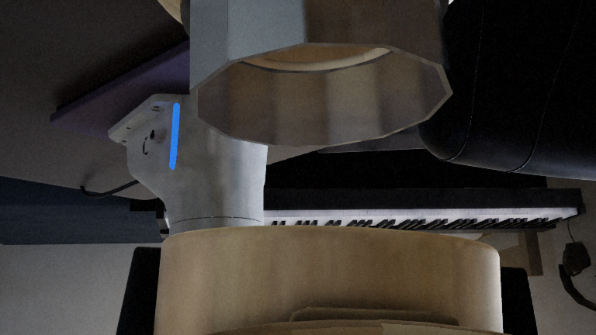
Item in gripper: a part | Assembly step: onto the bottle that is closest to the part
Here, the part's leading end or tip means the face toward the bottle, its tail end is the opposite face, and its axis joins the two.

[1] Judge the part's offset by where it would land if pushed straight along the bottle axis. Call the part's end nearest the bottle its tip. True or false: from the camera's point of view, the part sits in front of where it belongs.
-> True

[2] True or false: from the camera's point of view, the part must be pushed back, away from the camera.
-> True

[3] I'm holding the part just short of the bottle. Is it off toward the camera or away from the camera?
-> It's off toward the camera.

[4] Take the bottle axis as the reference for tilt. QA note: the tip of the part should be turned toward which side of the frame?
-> Left

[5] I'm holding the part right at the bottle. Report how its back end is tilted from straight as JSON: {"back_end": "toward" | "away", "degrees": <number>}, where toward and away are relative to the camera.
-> {"back_end": "away", "degrees": 2}
